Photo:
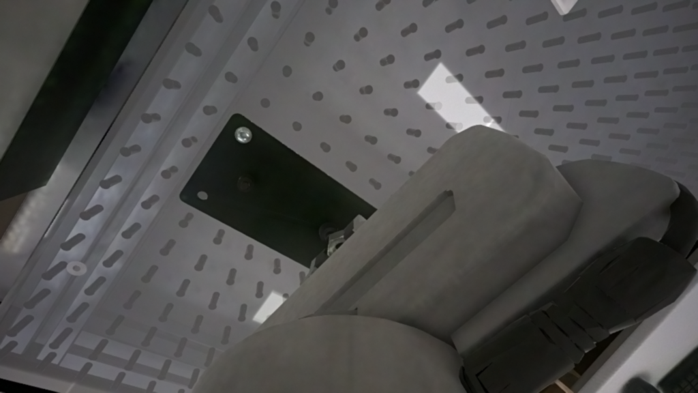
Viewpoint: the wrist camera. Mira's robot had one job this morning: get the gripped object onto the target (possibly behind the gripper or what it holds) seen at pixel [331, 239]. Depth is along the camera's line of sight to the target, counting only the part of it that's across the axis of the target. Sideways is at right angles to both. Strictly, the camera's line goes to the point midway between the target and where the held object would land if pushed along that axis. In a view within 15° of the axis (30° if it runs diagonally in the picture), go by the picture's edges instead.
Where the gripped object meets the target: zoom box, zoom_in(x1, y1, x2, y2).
zoom_in(300, 200, 400, 300)
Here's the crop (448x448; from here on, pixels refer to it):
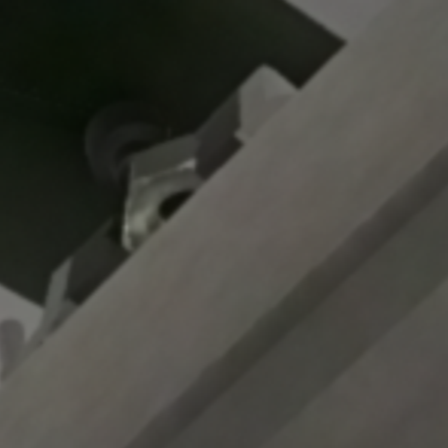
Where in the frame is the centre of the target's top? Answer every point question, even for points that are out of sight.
(141, 176)
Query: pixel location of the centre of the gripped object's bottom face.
(189, 192)
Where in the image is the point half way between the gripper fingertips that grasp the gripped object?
(197, 194)
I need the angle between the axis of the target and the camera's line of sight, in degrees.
28°
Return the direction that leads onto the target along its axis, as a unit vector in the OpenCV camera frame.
[-0.23, -0.30, 0.93]
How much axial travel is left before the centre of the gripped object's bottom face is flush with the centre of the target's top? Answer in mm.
9.8 mm
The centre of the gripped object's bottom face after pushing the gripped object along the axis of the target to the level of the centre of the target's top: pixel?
(176, 165)
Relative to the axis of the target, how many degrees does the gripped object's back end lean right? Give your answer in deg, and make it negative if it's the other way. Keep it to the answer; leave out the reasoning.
-11
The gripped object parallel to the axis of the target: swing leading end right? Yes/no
No
